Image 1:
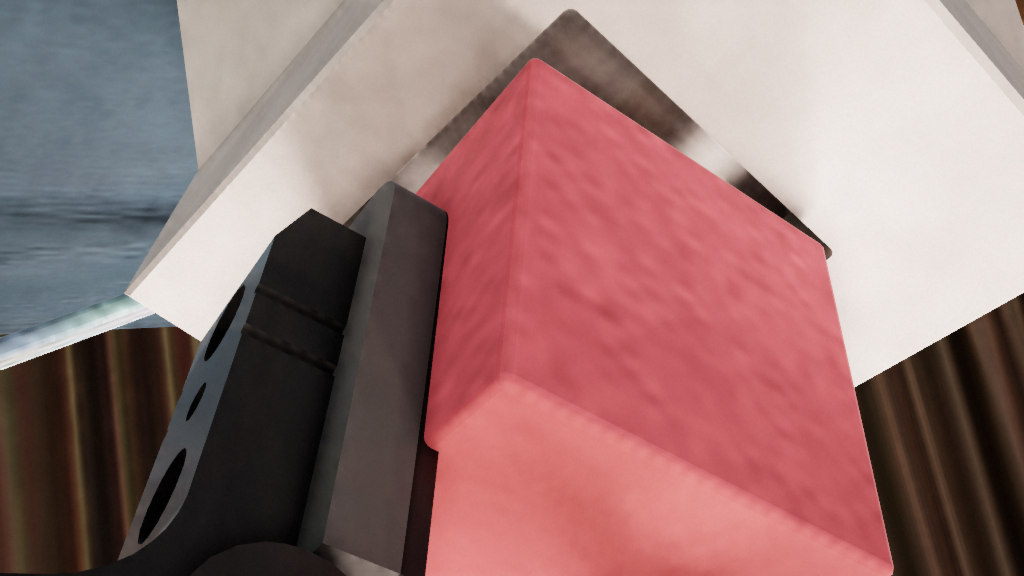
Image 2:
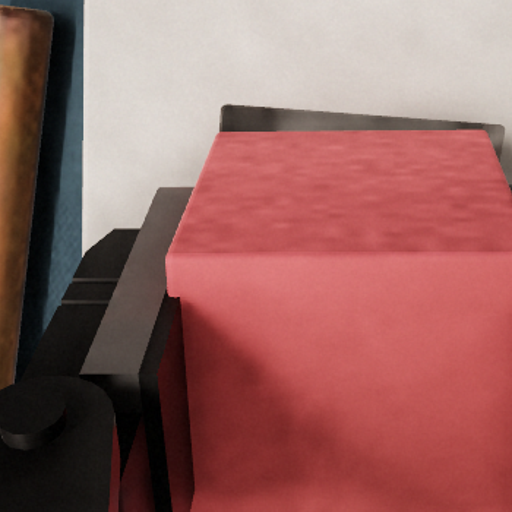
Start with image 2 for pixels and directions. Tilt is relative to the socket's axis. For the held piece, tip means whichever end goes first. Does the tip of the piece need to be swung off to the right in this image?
No.

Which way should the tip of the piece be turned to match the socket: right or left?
Left

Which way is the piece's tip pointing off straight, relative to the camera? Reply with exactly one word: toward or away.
away

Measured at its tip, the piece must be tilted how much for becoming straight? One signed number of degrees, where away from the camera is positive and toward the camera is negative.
-4.6°

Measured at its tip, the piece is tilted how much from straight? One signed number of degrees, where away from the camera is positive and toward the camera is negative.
+4.6°

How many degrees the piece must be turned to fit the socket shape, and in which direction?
6.7° clockwise

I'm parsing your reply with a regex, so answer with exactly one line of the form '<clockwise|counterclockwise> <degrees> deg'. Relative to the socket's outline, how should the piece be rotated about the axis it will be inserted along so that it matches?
clockwise 6.7 deg
